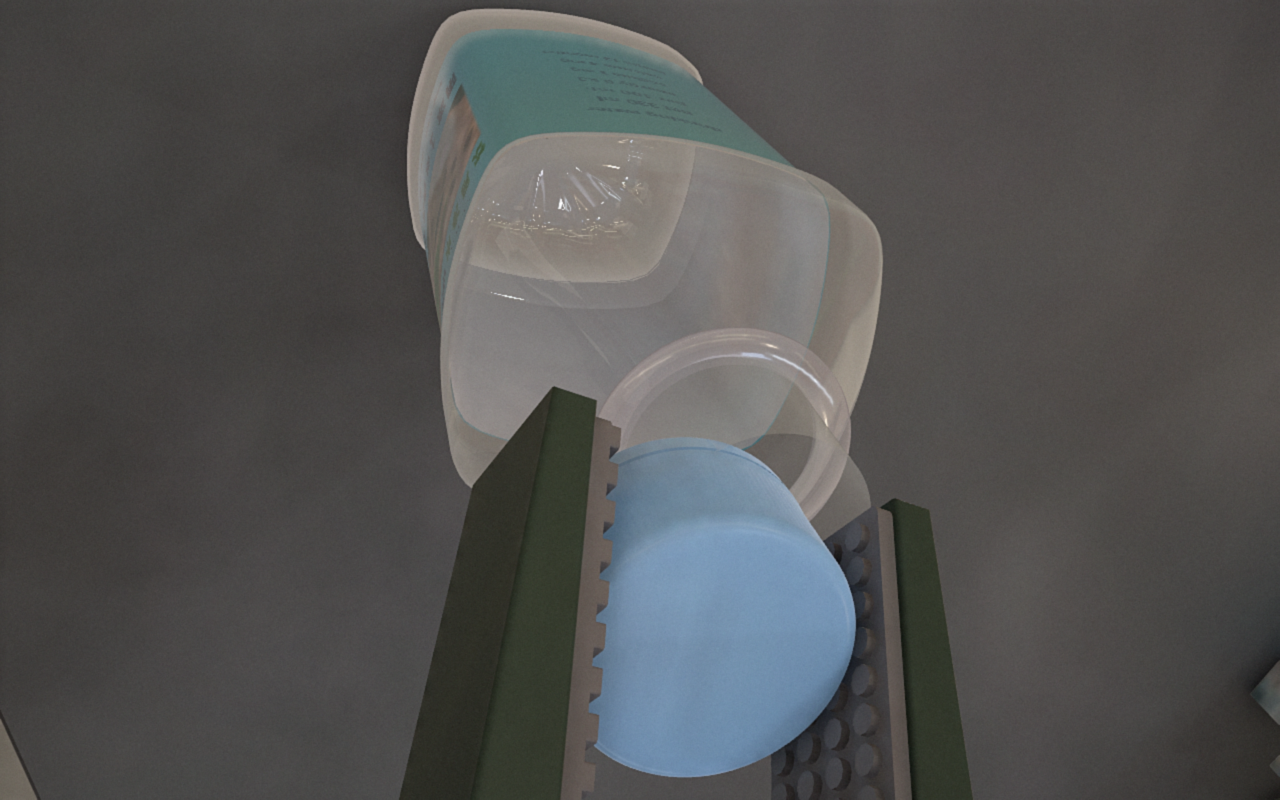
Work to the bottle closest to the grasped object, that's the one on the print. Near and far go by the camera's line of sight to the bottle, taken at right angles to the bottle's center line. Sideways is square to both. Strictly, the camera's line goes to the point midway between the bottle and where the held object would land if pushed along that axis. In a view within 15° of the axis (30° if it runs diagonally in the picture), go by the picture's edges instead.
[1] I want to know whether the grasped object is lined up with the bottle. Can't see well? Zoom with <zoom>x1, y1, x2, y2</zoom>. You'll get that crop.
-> <zoom>290, 100, 990, 800</zoom>
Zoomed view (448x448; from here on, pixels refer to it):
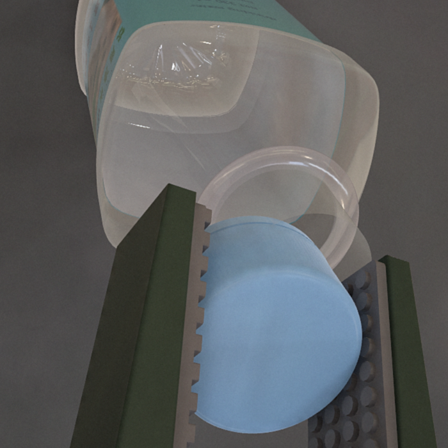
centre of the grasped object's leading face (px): (242, 296)
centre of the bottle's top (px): (277, 227)
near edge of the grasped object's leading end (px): (206, 225)
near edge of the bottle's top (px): (245, 157)
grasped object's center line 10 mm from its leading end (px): (256, 326)
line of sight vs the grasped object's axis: 33°
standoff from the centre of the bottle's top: 14.7 mm
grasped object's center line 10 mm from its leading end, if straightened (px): (256, 330)
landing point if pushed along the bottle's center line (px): (224, 252)
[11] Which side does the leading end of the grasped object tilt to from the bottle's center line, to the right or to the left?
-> left
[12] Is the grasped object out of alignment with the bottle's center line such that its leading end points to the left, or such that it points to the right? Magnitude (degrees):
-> left, 2°
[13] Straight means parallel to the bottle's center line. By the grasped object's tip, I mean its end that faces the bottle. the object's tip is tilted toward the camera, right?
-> no
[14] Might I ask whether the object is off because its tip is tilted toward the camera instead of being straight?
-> No
